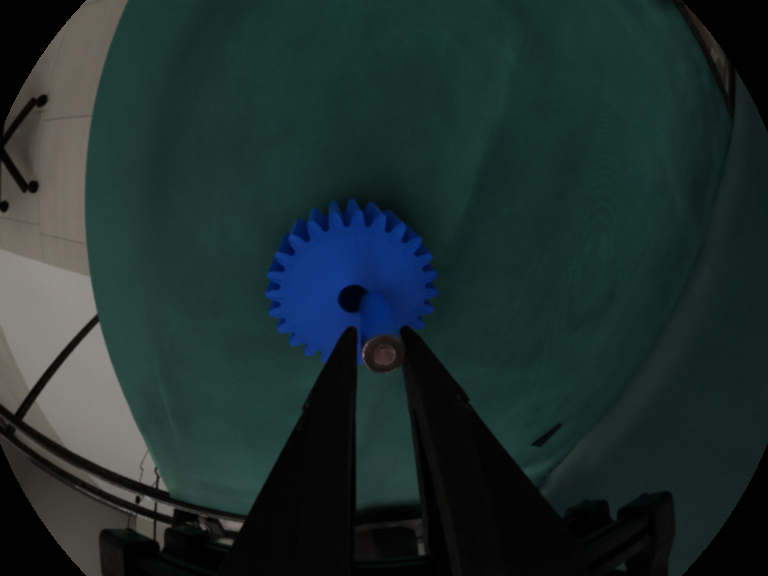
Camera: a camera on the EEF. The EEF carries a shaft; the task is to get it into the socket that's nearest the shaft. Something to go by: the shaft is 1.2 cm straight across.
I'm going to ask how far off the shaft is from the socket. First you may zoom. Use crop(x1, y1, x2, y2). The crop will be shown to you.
crop(280, 250, 430, 400)
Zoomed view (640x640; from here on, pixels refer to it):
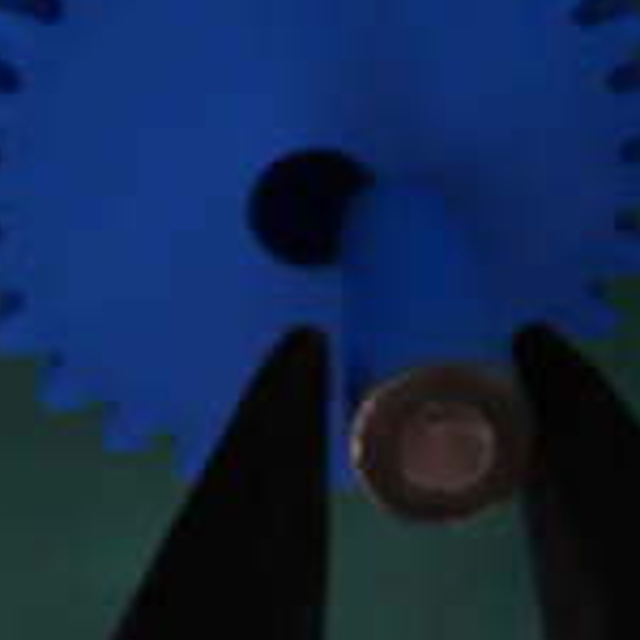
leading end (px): (398, 234)
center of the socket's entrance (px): (316, 209)
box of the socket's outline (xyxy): [252, 152, 379, 264]
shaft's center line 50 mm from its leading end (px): (444, 448)
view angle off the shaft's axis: 16°
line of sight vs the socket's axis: 29°

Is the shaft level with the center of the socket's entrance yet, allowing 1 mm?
no
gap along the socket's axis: 8 mm
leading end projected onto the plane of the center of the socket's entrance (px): (386, 197)
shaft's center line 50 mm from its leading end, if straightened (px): (513, 595)

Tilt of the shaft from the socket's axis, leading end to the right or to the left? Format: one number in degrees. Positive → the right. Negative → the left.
2

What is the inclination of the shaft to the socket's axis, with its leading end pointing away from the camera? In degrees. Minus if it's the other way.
15

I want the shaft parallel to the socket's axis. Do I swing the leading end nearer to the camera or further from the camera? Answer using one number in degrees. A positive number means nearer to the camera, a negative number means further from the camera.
15
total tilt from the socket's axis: 16°
